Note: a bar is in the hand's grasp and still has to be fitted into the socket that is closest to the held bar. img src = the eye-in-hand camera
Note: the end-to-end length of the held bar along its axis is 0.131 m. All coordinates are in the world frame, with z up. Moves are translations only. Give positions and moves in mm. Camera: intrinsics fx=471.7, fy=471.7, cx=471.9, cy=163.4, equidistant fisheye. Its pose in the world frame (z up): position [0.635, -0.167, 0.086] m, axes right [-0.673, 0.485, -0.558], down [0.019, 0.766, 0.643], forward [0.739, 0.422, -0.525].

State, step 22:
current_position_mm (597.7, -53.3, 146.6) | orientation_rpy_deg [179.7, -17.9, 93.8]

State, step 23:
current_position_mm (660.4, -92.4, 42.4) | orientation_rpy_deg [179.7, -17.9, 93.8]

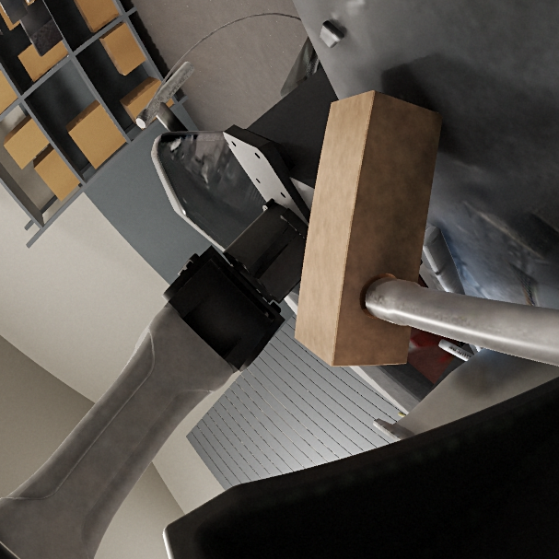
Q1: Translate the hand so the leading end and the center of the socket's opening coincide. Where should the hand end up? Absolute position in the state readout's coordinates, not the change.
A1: (662.5, -92.4, 42.3)
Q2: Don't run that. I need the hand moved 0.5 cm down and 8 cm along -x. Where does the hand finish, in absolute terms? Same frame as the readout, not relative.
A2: (580.4, -92.4, 37.4)
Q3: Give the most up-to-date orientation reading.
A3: [179.7, -17.9, 93.8]
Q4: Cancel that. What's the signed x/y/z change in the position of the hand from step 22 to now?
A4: (62.7, -39.1, -104.2)
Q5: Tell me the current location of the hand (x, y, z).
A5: (660.4, -92.4, 42.4)
